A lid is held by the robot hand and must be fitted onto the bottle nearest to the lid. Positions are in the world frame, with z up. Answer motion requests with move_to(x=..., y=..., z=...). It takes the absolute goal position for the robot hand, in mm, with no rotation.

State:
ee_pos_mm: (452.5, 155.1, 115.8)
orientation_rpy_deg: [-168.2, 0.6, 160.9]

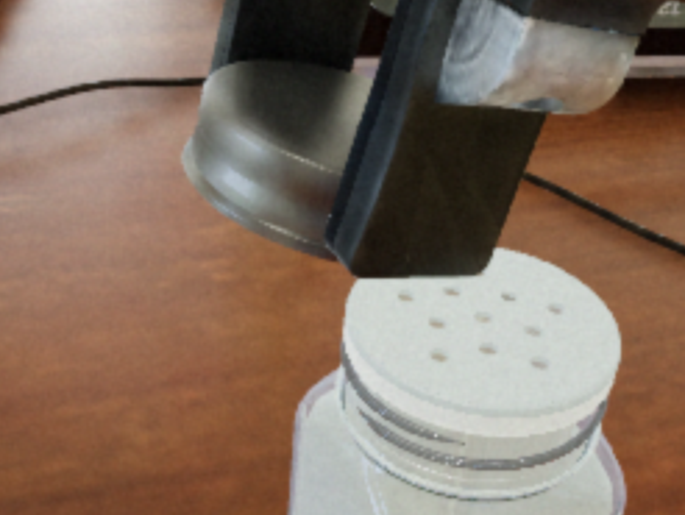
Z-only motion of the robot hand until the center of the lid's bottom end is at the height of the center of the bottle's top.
move_to(x=452.5, y=155.1, z=105.1)
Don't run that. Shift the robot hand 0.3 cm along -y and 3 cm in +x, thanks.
move_to(x=482.5, y=152.1, z=115.8)
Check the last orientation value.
[-168.2, 0.6, 160.9]
